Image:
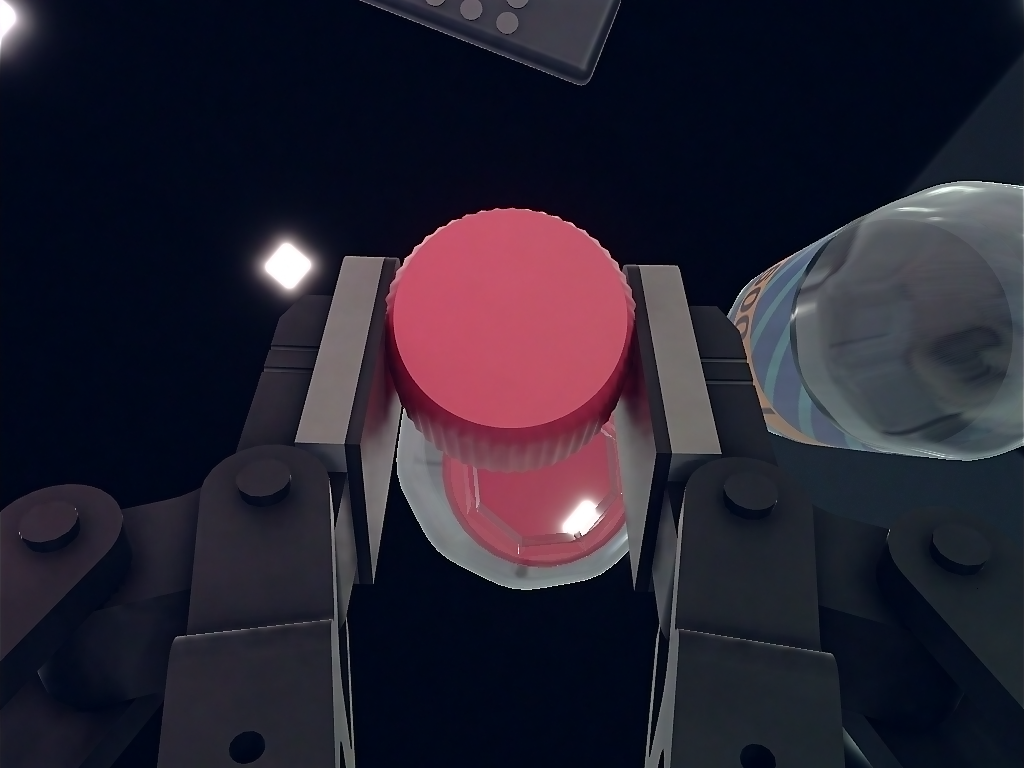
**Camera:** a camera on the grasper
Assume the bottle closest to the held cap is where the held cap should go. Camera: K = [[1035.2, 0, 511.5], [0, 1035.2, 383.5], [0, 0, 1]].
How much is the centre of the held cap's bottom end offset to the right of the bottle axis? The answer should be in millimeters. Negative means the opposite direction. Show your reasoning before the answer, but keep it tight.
Leading end at [509, 358], bottle at [544, 473]
Gap along the axis ≈ 14.7 mm
Pushed straight on, it lands at [510, 363]
Its miss has a component of 34.7 px to the left
Scale that way ≈ 6.93 px/mm
Offset = 34.7 / 6.93 = 5.0 mm
Answer: -5.0
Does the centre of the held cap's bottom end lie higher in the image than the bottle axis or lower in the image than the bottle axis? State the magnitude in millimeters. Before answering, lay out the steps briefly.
Leading end at [509, 358], bottle at [544, 473]
Gap along the axis ≈ 14.7 mm
Pushed straight on, it lands at [510, 363]
Its miss has a component of 109.5 px toward the top of the picture
Scale that way ≈ 6.94 px/mm
Offset = 109.5 / 6.94 = 15.8 mm
Answer: higher, 15.8 mm
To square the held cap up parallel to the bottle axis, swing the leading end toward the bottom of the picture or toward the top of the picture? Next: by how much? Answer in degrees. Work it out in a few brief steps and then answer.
Leading end at [509, 358]
10 mm back along its center line: [510, 332]
If it were straight, that would be at [508, 354]
The difference has a component of 22.4 px toward the top of the picture
At about 8.27 px/mm, that's 22.4 / 8.27 = 2.7 mm
Its back end leans asin(2.7 / 10) = 16° that way, so its leading end points toward the bottom of the picture
Answer: up, 16 deg
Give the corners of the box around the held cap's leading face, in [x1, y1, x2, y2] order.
[392, 252, 625, 473]
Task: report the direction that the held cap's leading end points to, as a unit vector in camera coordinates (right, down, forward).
[-0.01, 0.29, 0.96]
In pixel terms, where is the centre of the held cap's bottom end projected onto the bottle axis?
[547, 480]
